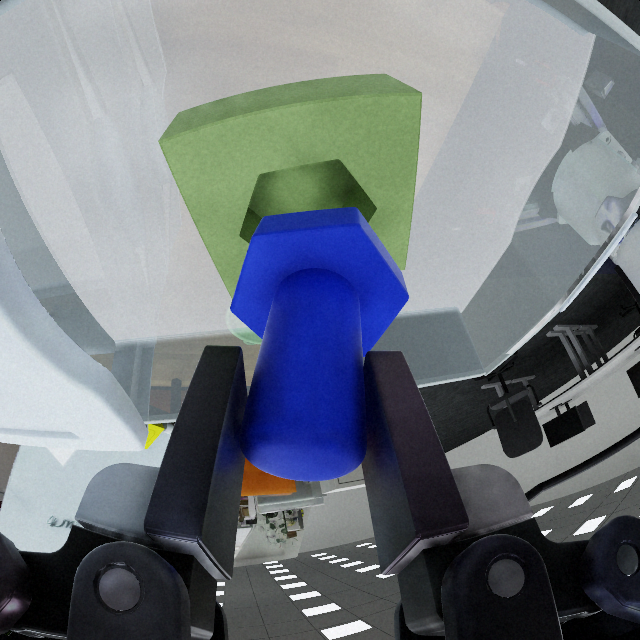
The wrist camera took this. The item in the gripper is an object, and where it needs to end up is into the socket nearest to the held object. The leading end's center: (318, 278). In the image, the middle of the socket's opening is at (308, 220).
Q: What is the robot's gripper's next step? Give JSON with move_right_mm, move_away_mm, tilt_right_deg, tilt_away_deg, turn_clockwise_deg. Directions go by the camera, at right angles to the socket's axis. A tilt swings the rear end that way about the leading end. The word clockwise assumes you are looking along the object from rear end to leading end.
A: {"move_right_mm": 1.3, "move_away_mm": 2.9, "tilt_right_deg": 10, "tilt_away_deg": 16, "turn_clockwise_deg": 0}
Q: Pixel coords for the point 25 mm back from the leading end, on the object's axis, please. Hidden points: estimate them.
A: (313, 336)
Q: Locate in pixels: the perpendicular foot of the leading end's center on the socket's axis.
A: (324, 283)
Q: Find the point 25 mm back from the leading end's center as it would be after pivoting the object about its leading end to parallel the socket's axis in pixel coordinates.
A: (336, 350)
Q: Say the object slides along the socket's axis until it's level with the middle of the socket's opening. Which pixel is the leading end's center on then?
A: (303, 215)
